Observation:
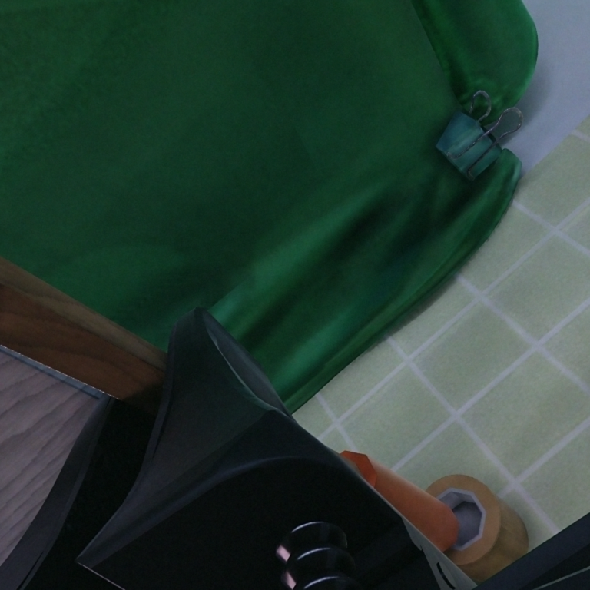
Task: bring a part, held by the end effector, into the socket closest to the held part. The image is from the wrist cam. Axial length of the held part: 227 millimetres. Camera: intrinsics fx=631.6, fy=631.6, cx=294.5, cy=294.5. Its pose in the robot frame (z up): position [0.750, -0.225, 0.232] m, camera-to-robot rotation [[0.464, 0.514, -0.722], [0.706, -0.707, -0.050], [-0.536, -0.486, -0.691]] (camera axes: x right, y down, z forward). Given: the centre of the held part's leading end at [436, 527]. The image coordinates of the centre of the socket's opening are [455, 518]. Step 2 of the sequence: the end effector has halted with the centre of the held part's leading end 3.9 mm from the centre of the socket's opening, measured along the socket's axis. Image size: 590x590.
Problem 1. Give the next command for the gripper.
Swing the part's back end 3° left and 4° up in the image, pivoting on its leading end. Shift the part 6.3 mm right and 3.2 mm up in the image. Then slide it straight in.
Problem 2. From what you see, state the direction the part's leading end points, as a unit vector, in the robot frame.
[-0.09, -0.01, -1.00]
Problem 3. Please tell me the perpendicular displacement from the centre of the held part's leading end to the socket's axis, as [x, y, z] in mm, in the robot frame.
[0.8, 7.0, 0.0]
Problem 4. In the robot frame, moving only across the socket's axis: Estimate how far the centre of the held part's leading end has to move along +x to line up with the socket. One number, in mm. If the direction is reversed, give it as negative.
0.8
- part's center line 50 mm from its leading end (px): [382, 499]
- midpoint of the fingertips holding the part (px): [187, 369]
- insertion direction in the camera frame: [0.54, 0.49, 0.69]
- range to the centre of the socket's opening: 24.7 cm
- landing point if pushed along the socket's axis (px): [440, 530]
